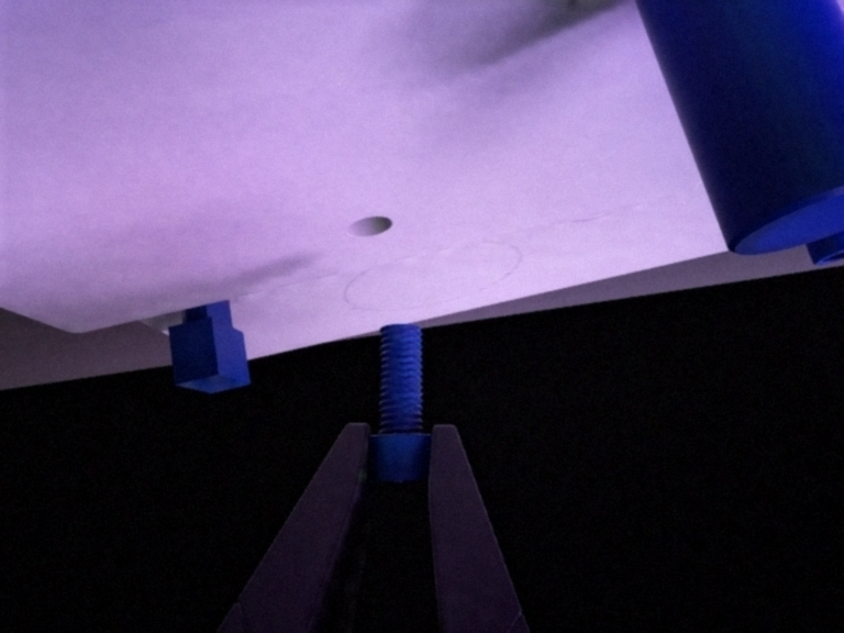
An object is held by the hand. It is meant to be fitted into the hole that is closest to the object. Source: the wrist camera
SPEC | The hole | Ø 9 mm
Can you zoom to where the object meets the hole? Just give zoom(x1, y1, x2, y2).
zoom(200, 140, 590, 530)
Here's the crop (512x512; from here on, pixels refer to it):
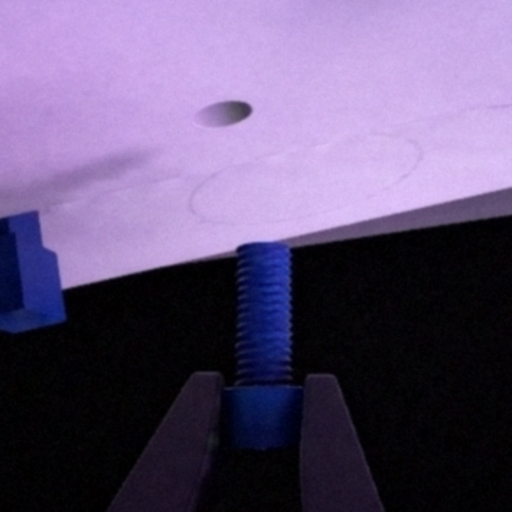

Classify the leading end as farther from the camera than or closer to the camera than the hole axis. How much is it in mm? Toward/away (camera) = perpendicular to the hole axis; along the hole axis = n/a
farther, 0.3 mm

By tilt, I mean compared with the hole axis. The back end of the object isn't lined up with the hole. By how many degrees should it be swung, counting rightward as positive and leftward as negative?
+11.1°

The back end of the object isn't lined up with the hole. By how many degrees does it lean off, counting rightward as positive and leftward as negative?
-11.1°
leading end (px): (263, 248)
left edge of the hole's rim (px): (193, 121)
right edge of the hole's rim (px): (251, 109)
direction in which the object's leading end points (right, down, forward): [-0.02, -0.97, 0.26]
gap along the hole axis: 21.7 mm
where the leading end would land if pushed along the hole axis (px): (234, 114)
